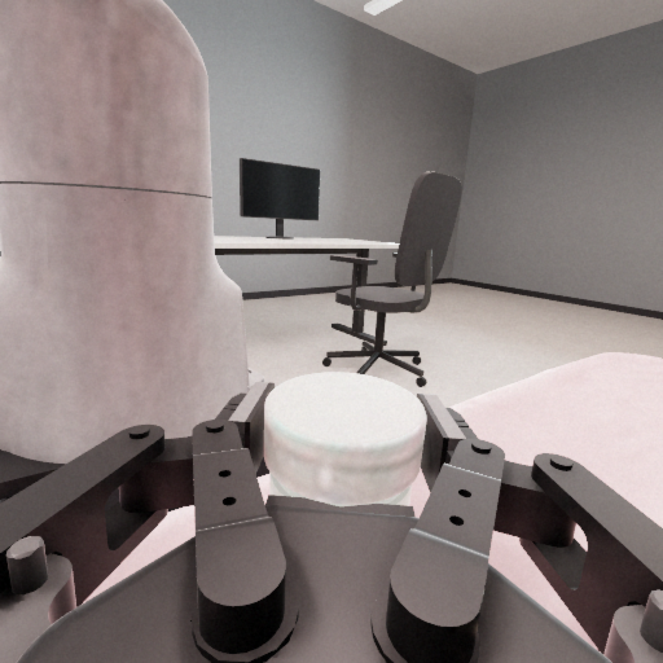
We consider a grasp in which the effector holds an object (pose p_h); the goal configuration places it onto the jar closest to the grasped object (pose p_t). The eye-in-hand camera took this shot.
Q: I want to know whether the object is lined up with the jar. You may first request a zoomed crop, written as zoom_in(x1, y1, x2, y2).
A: zoom_in(230, 380, 470, 620)
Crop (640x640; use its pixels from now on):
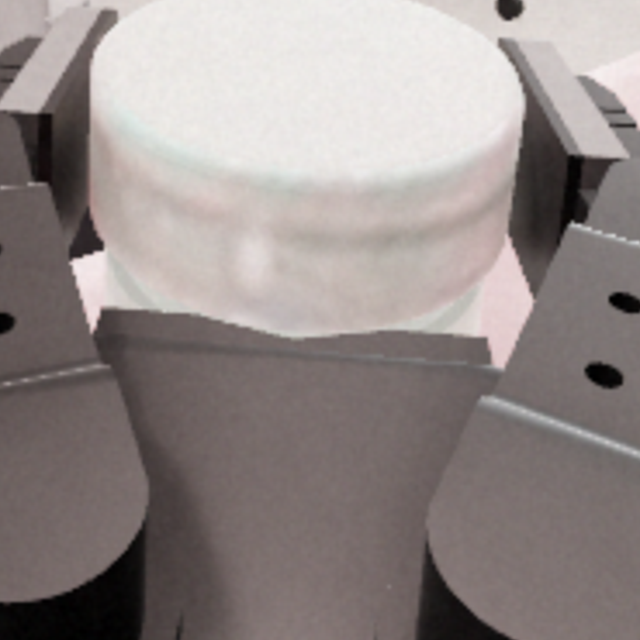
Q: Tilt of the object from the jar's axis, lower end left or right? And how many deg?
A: 1 deg left
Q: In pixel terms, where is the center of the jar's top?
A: (295, 229)
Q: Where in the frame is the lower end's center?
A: (297, 191)
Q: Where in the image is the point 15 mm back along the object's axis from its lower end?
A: (304, 91)
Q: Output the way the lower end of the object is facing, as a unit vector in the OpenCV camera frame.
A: [-0.06, 0.96, 0.28]
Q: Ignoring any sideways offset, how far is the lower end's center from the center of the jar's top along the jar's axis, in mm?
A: 5 mm
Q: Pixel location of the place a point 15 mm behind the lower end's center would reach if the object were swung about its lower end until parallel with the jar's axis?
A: (303, 90)
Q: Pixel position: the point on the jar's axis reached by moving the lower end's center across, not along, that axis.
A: (297, 194)
